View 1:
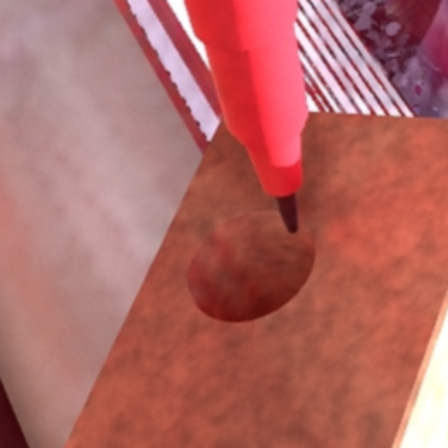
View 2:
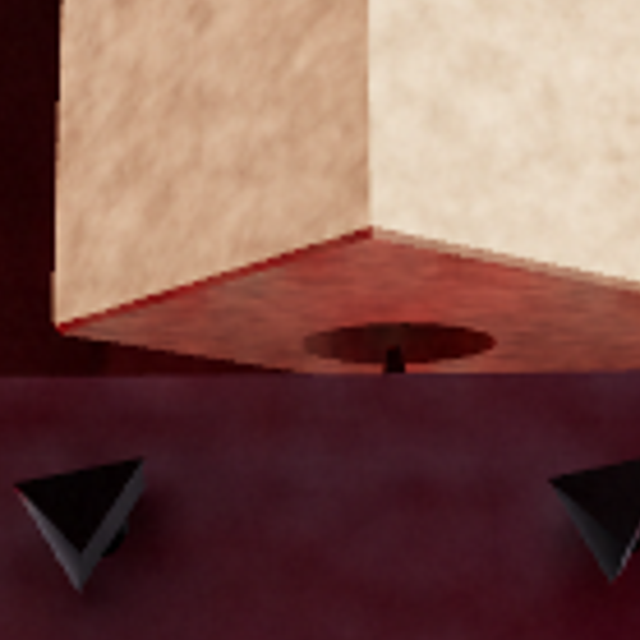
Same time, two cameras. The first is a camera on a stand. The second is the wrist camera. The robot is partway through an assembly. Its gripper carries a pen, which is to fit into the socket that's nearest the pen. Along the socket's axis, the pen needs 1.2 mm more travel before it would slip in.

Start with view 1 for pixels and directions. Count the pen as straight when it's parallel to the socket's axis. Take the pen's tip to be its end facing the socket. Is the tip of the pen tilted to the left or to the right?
The tip is tilted to the left.
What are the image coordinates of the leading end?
(293, 232)
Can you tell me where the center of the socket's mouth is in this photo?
(250, 264)
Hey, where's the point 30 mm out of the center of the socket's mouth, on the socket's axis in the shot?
(143, 89)
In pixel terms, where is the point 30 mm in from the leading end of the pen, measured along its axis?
(247, 27)
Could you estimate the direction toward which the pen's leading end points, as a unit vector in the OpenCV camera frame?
[0.22, 0.77, 0.60]
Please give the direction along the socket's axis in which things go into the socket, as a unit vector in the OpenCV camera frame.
[0.41, 0.68, 0.60]
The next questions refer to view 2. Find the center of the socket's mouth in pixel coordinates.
(396, 344)
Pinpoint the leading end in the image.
(394, 344)
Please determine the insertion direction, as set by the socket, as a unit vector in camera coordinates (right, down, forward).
[-0.03, -0.96, 0.28]
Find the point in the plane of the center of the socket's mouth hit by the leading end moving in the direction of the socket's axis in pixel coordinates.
(394, 327)
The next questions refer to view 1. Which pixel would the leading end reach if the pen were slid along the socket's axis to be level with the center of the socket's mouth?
(297, 239)
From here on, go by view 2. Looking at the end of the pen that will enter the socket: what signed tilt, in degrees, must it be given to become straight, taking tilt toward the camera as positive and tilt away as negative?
12°
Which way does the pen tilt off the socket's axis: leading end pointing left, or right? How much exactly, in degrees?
0°
